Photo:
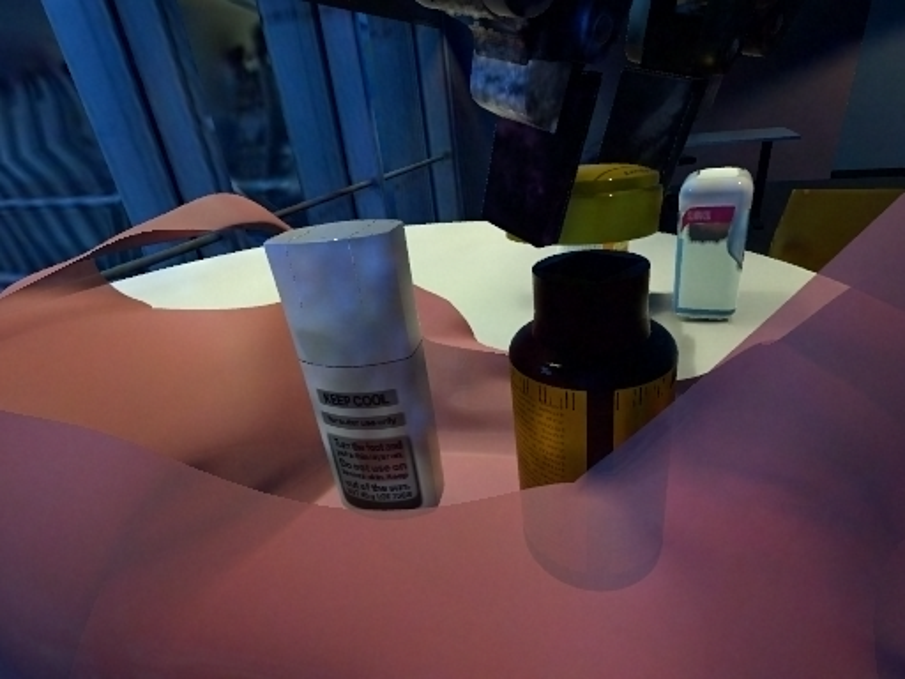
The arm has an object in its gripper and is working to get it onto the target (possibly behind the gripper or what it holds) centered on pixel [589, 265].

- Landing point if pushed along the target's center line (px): (579, 264)

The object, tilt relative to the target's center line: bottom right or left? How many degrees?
Left, 1°
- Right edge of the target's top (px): (650, 262)

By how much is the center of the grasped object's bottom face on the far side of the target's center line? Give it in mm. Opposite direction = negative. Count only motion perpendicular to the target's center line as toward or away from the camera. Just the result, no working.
1.4
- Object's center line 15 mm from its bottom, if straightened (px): (578, 174)
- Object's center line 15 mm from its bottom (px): (579, 174)

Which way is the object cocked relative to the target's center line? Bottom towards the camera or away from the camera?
Towards

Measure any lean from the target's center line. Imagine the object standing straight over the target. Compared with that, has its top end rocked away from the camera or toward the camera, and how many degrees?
Away from the camera, 5 degrees.
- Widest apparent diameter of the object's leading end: 152 px
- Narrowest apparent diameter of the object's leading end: 24 px

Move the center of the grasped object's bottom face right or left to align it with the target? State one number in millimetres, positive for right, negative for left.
2.6
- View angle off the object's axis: 81°
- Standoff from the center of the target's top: 9.2 mm
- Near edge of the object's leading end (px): (578, 245)
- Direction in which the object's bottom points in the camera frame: [0.08, 0.93, 0.35]
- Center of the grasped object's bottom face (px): (579, 231)
